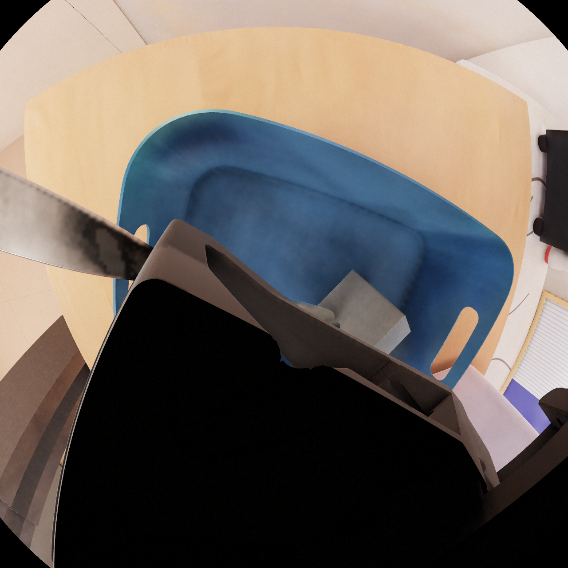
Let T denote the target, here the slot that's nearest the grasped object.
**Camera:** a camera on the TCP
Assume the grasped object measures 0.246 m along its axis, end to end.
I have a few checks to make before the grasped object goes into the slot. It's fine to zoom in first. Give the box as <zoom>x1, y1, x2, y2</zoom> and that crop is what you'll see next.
<zoom>280, 250, 380, 350</zoom>
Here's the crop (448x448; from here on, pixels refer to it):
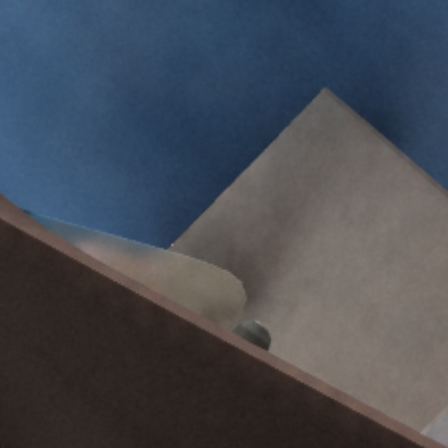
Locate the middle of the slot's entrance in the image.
[222, 368]
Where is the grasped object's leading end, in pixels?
[221, 321]
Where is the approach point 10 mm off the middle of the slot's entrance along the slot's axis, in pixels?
[194, 350]
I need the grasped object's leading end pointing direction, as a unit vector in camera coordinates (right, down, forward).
[0.53, 0.24, 0.82]
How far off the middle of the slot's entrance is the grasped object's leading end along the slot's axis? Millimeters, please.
1 mm
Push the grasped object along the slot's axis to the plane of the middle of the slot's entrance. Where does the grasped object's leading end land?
[223, 322]
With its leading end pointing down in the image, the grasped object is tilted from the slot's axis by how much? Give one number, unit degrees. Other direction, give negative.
-9
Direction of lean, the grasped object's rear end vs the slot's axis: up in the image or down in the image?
Down
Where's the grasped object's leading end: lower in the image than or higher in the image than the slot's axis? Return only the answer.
Higher
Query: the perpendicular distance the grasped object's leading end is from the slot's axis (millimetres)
7 mm
